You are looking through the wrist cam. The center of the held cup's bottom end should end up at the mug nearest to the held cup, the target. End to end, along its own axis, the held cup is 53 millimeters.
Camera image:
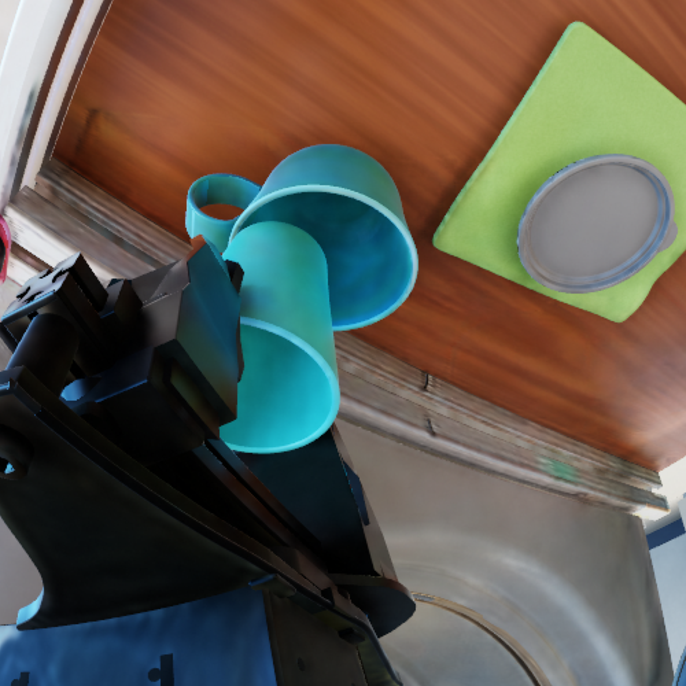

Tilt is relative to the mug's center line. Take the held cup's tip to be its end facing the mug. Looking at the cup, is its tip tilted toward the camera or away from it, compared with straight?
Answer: away
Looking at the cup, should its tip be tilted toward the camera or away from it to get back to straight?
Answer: toward
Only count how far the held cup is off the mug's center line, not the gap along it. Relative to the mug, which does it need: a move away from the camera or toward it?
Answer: away
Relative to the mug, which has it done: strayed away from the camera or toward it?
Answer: toward
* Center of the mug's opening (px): (321, 268)
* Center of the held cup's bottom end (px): (276, 265)
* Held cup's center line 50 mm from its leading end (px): (243, 384)
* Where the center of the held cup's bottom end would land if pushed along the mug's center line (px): (279, 256)
